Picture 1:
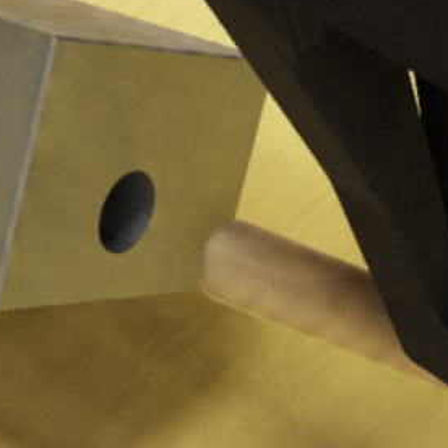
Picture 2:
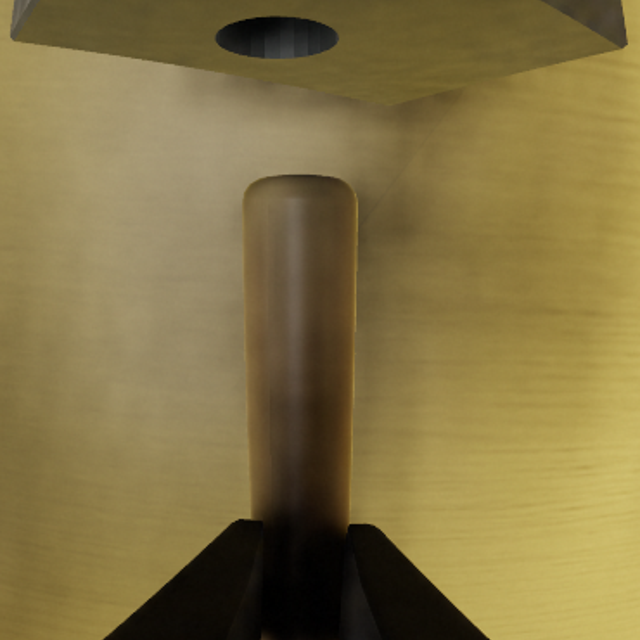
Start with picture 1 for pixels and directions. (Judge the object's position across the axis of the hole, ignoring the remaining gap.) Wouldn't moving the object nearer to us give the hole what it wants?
Yes

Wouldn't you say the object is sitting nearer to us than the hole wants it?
No

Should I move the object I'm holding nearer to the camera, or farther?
I should move it nearer.

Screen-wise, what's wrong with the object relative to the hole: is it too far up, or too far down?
It's too far down on the screen.

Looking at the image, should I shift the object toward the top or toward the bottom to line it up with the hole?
Shift it toward the top of the image.
